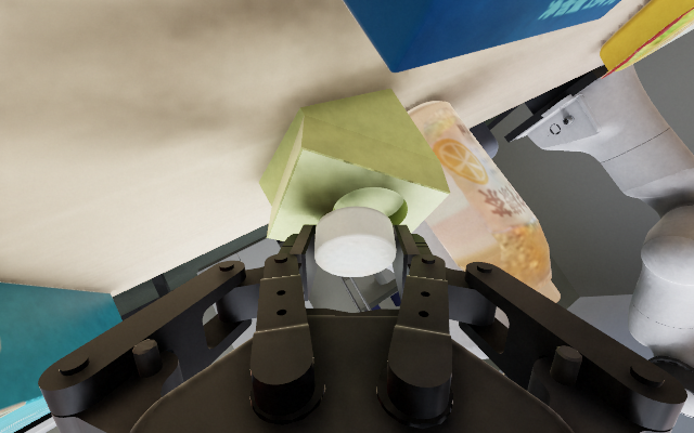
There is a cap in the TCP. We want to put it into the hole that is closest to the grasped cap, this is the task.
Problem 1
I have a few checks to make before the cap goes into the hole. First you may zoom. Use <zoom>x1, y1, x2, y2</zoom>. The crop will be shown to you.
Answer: <zoom>240, 140, 410, 310</zoom>
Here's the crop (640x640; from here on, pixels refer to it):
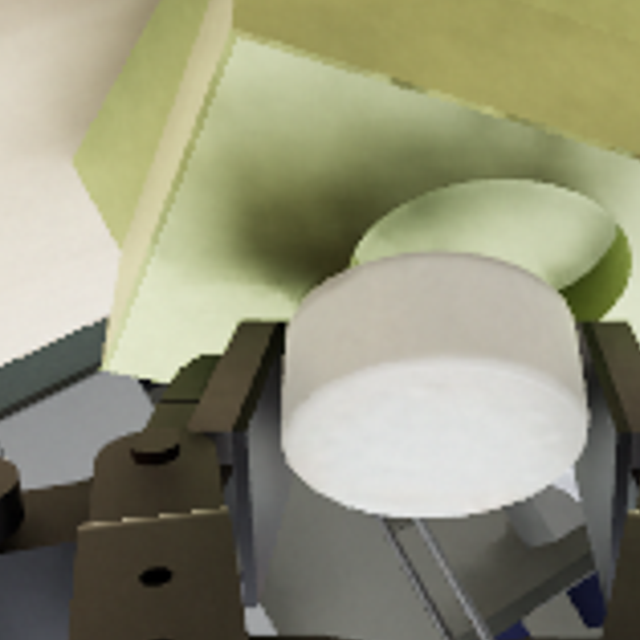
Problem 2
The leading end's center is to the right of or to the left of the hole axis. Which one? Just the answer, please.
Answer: left
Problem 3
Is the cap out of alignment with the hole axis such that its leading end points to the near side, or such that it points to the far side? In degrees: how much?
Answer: 1° to the near side
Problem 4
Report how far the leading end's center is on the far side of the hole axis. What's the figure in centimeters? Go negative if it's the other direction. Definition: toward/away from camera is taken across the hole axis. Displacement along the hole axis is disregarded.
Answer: -0.20
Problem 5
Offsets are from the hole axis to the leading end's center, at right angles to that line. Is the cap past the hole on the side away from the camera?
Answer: No
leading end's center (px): [429, 341]
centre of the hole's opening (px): [489, 279]
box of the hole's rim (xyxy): [348, 179, 631, 361]
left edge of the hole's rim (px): [348, 290]
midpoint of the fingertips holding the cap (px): [433, 402]
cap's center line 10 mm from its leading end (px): [433, 404]
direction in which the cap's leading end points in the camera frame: [-0.03, -0.78, 0.62]
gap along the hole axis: 1.16 cm
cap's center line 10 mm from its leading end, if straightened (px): [432, 403]
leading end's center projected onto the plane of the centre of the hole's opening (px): [425, 275]
